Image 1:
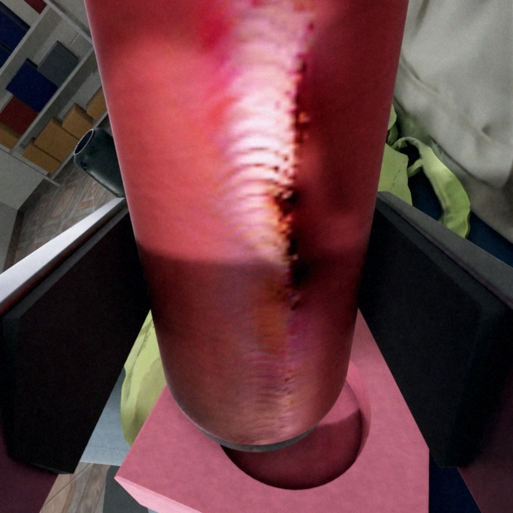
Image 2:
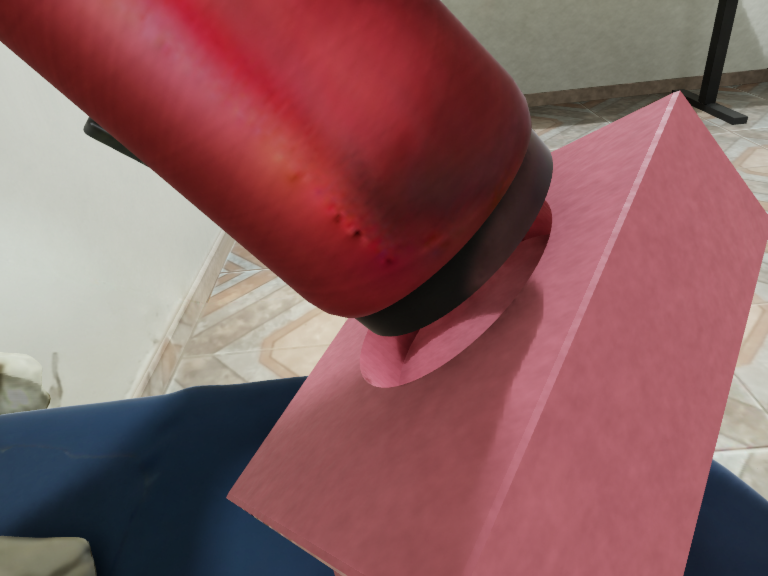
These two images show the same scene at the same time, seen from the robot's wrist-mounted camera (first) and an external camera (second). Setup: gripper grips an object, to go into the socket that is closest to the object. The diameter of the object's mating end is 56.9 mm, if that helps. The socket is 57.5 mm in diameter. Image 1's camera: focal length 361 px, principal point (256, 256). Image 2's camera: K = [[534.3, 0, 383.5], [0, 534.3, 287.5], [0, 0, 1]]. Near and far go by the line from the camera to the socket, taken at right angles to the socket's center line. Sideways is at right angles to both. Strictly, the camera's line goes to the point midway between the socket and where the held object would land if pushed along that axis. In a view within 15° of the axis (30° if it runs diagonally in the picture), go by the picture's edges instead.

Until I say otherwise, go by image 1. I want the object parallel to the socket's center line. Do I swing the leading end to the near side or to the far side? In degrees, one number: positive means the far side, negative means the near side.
+5
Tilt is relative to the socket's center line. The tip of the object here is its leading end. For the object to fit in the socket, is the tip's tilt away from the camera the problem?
No
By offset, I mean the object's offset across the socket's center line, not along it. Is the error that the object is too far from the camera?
Yes
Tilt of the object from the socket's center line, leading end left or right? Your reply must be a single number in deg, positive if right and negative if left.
+2
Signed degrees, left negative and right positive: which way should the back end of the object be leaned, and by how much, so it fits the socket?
+2°
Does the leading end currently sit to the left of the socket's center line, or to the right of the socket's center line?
Left
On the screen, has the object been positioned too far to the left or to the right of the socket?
It has been positioned too far to the left.
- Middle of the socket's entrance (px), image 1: (289, 396)
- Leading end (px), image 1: (256, 373)
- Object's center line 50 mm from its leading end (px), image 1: (254, 262)
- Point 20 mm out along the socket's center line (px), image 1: (294, 369)
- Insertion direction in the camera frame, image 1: [-0.01, 0.70, 0.71]
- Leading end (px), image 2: (447, 233)
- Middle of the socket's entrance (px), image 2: (446, 285)
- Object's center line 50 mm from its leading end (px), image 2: (253, 50)
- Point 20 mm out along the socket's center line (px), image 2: (386, 226)
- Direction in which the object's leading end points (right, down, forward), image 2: [0.71, 0.59, 0.38]
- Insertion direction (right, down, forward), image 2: [0.70, 0.65, 0.30]
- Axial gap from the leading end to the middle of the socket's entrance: 12 mm
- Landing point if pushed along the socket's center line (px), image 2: (483, 271)
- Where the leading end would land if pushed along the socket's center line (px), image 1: (256, 389)
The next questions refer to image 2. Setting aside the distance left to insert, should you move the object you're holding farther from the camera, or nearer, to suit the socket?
Farther
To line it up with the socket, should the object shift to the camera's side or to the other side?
the other side
